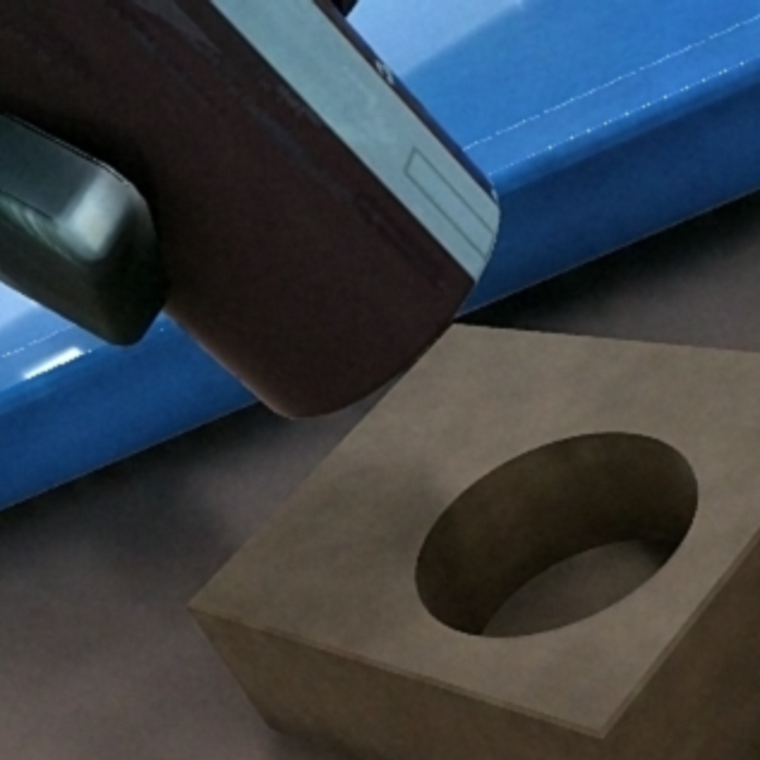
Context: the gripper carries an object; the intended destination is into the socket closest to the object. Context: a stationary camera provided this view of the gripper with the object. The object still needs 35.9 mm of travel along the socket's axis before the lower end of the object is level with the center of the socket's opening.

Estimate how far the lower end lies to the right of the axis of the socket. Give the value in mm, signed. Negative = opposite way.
-5.5
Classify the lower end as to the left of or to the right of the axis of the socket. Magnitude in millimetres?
5.5 mm left
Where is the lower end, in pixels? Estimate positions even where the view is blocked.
x=382, y=299
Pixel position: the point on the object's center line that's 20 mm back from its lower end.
x=240, y=158
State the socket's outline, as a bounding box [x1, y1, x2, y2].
[415, 432, 698, 637]
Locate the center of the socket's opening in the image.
x=552, y=530
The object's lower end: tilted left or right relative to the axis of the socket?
right
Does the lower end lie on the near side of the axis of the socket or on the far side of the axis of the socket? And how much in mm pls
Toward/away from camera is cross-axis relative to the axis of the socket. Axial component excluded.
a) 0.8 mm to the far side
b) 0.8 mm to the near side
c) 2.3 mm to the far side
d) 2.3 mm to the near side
d
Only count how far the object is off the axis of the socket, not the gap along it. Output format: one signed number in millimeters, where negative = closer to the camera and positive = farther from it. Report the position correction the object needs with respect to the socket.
2.3
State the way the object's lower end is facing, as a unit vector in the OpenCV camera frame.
[0.67, 0.52, 0.54]
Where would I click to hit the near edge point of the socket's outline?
x=594, y=614
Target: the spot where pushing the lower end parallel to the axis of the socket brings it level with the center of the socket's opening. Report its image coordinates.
x=512, y=563
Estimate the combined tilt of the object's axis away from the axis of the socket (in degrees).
16.9
